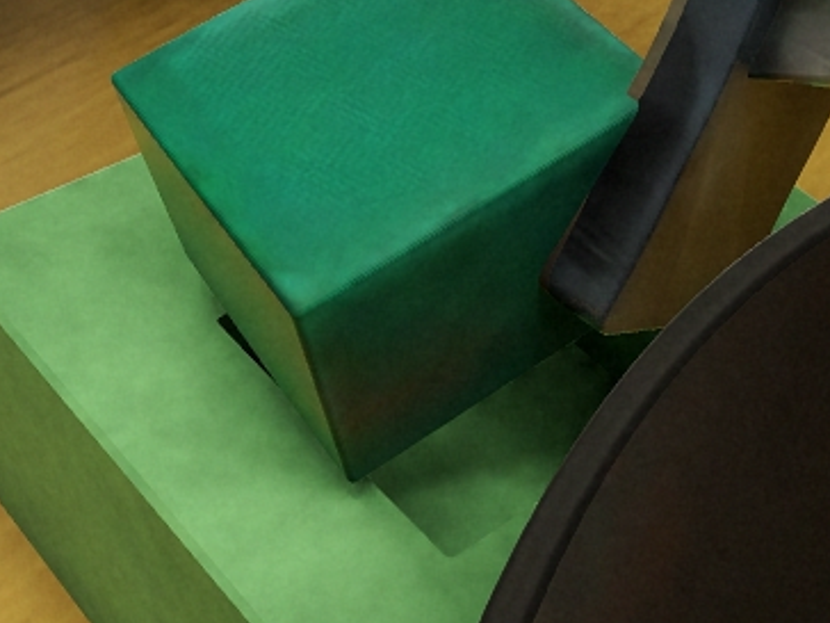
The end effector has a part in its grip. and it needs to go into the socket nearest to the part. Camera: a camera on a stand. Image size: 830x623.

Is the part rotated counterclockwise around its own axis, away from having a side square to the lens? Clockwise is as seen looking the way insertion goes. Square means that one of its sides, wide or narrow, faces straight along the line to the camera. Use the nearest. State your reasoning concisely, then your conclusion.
Across its bottom, its midline runs from (262, 364) to (577, 170)
Square to the camera, that would run from (239, 305) to (610, 222)
So it's rolled about 23° counterclockwise
Answer: Yes
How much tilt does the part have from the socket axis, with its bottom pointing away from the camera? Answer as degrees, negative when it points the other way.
11
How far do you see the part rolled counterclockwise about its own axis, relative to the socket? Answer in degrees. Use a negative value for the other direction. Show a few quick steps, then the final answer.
Across its bottom, its midline runs from (262, 364) to (577, 170)
Matched to the socket, that would run from (276, 380) to (562, 158)
So it's rolled about 7° clockwise
Answer: -7
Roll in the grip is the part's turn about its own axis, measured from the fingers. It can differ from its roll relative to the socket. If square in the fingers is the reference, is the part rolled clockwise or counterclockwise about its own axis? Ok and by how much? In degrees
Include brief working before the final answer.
Across its bottom, its midline runs from (262, 364) to (577, 170)
Square in the fingers, that would run from (279, 384) to (558, 155)
So it's rolled about 9° clockwise
Answer: Clockwise, 9°
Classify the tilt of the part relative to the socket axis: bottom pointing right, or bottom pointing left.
Right
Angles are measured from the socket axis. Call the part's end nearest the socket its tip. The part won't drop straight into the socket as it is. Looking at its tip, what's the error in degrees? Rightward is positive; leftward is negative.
+11°
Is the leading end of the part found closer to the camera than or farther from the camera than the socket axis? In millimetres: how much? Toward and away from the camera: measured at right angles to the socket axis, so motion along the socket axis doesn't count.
Farther, 1.5 mm
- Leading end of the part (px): (426, 263)
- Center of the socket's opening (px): (482, 339)
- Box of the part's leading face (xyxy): [183, 80, 682, 492]
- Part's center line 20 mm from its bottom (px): (394, 115)
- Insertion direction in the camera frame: [-0.11, 0.79, 0.61]
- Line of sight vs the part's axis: 38°
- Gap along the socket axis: 7.1 mm
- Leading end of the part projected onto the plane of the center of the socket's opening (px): (420, 319)
